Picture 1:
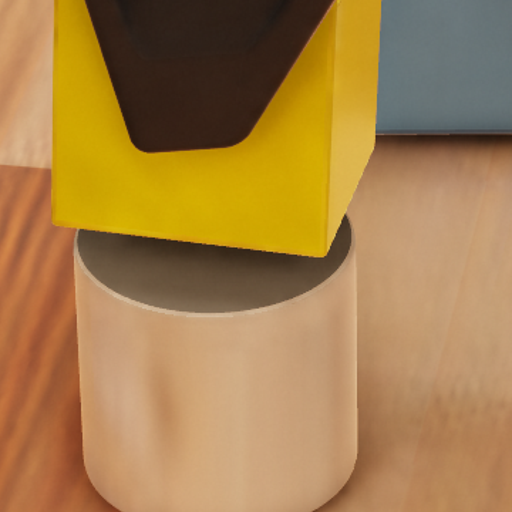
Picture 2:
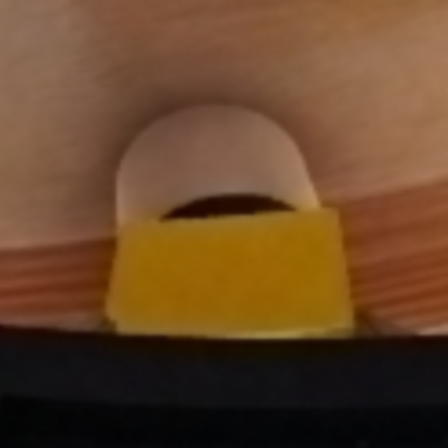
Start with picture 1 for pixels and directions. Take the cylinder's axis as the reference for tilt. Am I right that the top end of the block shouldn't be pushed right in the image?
Yes

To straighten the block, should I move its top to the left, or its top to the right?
Top to the left

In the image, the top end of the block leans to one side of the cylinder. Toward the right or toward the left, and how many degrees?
Toward the right, 3°

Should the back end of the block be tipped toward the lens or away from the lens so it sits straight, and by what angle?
Toward the lens, 6°

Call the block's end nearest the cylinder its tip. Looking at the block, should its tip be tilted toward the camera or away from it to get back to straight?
away

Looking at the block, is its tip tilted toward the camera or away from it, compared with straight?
toward
